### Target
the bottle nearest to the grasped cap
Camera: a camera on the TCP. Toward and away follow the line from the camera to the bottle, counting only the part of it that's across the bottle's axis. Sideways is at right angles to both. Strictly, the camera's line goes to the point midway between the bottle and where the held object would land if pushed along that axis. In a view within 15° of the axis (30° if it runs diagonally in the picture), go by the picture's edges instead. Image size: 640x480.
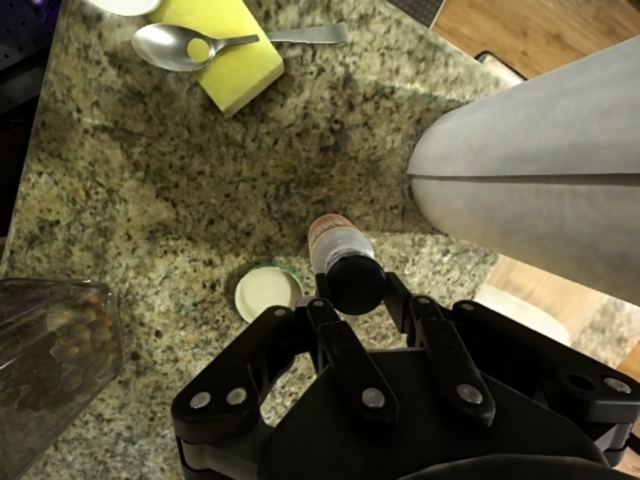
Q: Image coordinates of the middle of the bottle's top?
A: (348, 270)
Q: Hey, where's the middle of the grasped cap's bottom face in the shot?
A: (352, 279)
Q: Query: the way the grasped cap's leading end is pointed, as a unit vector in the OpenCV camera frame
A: [-0.03, -0.18, 0.98]
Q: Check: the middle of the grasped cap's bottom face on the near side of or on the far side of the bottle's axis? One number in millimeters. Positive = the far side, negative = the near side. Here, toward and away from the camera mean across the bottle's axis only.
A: 5.4
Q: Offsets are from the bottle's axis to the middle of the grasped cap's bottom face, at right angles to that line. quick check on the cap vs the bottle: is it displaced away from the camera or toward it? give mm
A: away from the camera, 5.4 mm
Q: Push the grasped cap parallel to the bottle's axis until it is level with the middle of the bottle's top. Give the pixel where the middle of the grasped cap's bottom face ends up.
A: (351, 276)
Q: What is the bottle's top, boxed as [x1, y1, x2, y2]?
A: [325, 248, 370, 291]
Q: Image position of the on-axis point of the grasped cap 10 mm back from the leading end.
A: (355, 284)
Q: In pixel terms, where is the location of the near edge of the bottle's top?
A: (338, 250)
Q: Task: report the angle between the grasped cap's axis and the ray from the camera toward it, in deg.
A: 21
